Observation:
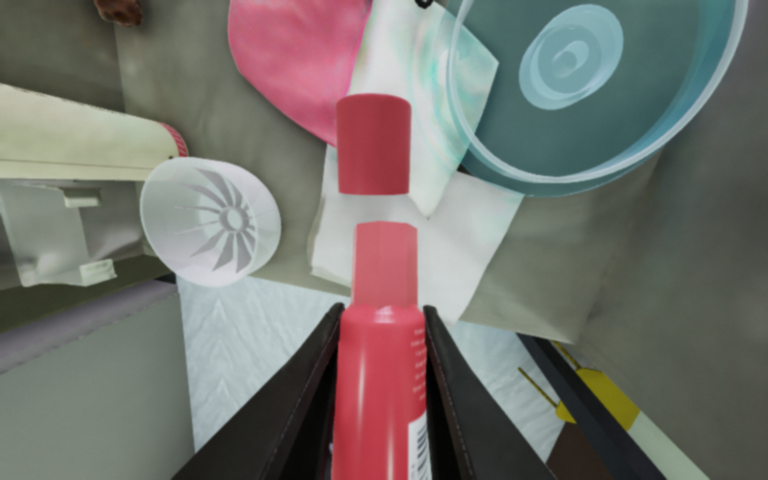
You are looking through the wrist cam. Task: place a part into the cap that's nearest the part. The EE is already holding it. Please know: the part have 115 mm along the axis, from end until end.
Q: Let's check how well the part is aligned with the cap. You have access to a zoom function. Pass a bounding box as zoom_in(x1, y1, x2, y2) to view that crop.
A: zoom_in(250, 120, 600, 470)
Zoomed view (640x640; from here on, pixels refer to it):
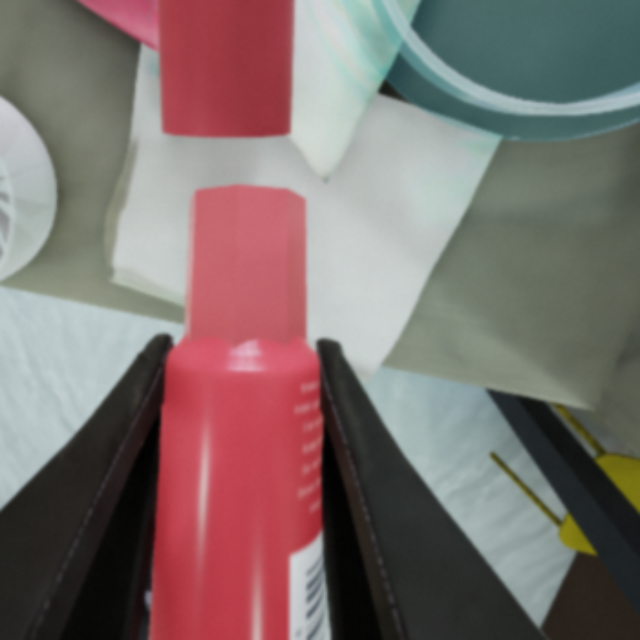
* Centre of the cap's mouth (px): [226, 131]
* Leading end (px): [246, 198]
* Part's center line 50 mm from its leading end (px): [242, 418]
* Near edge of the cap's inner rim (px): [225, 137]
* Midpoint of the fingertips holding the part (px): [244, 353]
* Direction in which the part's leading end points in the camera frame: [0.02, -0.99, 0.17]
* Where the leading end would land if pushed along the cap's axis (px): [247, 136]
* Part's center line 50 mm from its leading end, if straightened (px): [245, 374]
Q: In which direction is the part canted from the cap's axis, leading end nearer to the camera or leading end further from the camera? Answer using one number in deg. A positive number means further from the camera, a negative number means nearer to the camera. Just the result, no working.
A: 26
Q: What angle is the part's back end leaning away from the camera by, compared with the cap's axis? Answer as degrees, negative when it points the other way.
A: -26
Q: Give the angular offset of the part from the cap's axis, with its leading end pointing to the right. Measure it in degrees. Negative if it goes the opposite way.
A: 1
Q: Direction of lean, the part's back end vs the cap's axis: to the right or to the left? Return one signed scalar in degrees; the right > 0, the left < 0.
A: -1
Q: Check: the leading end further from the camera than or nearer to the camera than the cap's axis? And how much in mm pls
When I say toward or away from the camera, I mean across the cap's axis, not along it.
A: Unclear from this view: somewhere between 29.0 mm nearer and 4.0 mm nearer. A closer look or another angle would help.
